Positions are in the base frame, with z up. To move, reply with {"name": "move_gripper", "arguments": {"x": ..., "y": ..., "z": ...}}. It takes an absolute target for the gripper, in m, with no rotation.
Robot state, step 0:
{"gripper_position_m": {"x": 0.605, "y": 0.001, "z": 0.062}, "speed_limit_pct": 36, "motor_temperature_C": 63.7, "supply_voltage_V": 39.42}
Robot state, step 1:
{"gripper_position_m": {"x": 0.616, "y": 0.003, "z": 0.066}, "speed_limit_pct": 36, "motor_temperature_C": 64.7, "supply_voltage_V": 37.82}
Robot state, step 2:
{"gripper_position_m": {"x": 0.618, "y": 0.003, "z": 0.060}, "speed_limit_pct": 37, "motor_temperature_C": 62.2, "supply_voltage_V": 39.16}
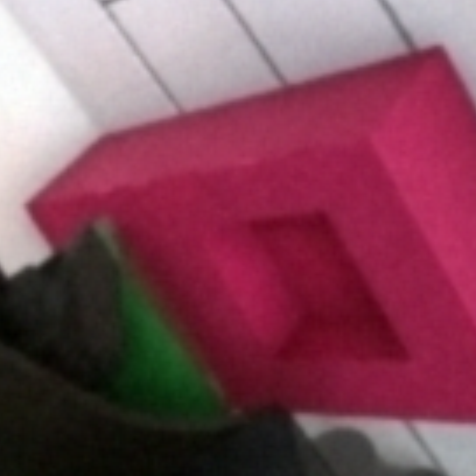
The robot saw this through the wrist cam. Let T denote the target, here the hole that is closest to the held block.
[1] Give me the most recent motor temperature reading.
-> 62.2 C
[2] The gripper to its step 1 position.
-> {"name": "move_gripper", "arguments": {"x": 0.616, "y": 0.003, "z": 0.066}}
